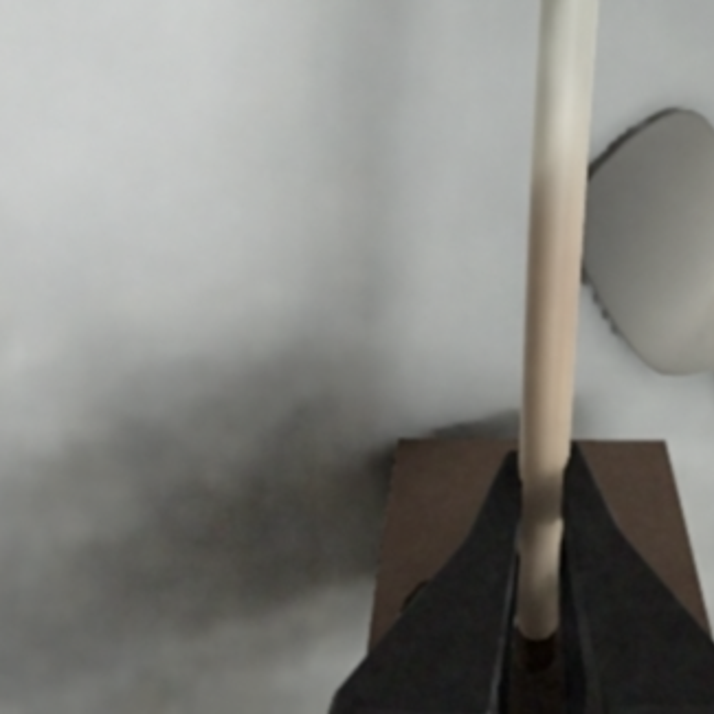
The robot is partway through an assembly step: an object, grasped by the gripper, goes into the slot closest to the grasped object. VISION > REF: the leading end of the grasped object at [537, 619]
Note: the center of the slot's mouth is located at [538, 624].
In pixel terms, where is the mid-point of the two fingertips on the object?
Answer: [541, 467]
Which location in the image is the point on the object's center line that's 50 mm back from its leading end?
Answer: [546, 401]
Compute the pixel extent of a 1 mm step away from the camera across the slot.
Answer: 3.6
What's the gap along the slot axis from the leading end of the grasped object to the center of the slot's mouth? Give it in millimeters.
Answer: 1.3 mm
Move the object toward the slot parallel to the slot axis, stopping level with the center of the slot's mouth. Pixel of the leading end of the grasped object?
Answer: [537, 623]
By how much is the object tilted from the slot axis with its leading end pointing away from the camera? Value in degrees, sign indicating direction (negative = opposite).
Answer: -8
